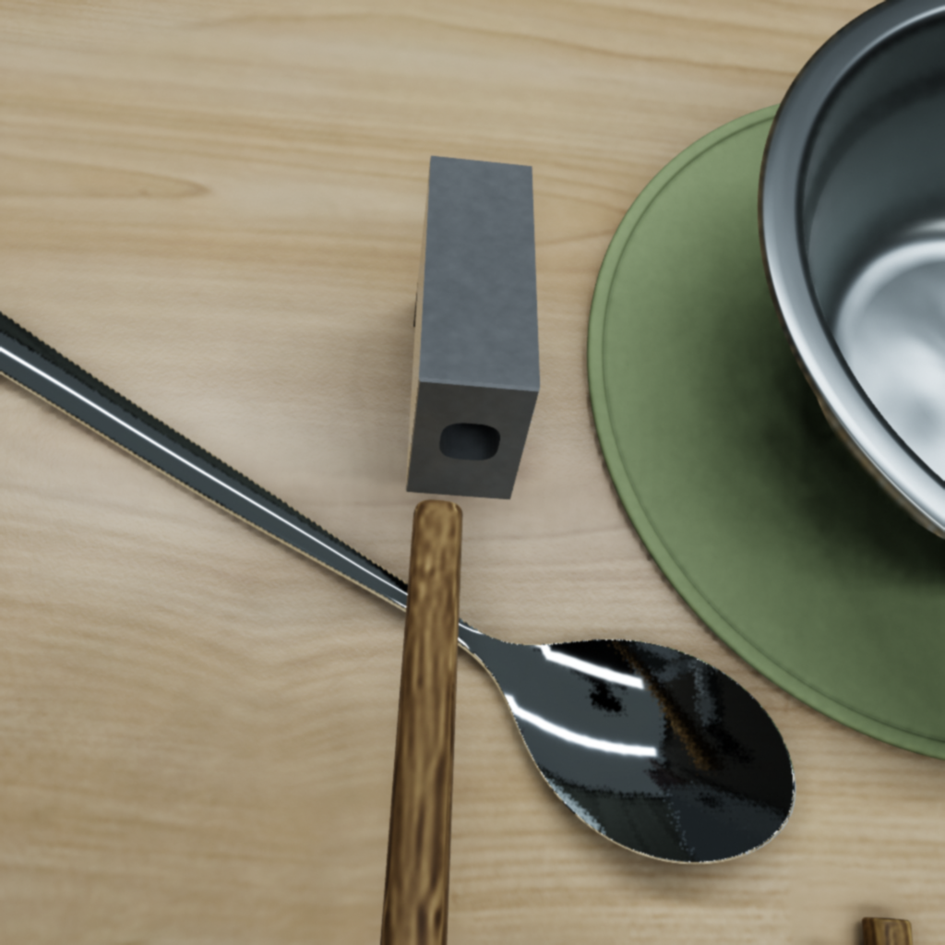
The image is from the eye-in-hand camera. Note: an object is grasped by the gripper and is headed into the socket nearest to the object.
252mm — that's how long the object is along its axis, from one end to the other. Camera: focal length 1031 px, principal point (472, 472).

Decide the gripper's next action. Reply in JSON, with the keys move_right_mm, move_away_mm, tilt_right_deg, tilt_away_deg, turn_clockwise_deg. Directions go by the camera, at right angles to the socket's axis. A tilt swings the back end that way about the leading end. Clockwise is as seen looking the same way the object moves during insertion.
{"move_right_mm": 4.6, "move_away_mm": 0.6, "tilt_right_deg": 1, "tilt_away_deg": 14, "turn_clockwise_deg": 0}
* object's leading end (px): (437, 515)
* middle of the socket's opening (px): (469, 442)
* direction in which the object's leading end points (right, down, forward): [0.01, -0.65, 0.76]
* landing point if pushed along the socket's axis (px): (440, 439)
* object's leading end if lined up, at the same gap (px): (468, 518)
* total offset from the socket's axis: 4.6 mm
